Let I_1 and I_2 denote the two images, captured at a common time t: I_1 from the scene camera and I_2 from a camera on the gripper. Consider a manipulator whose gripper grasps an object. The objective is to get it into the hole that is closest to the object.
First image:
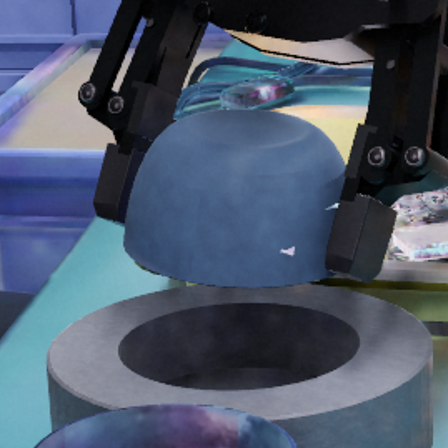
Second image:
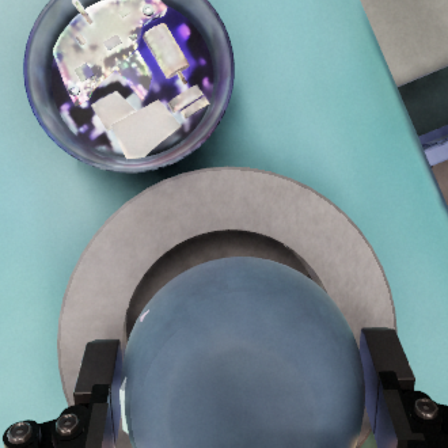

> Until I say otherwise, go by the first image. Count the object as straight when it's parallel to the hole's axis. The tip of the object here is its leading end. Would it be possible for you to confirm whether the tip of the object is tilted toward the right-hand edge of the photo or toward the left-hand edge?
It is tilted toward the left-hand edge.
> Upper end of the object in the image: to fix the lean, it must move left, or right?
left
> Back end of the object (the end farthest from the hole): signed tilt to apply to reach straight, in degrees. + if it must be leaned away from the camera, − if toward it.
2°
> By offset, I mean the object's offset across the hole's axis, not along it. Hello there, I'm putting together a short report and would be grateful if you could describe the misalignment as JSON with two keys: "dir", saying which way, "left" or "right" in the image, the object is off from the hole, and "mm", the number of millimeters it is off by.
{"dir": "right", "mm": 1.8}
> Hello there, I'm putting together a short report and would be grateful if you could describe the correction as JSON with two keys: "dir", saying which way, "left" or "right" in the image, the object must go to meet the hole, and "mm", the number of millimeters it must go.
{"dir": "left", "mm": 1.8}
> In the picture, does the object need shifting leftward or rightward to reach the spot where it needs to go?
It needs shifting leftward.
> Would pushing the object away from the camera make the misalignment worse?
Yes
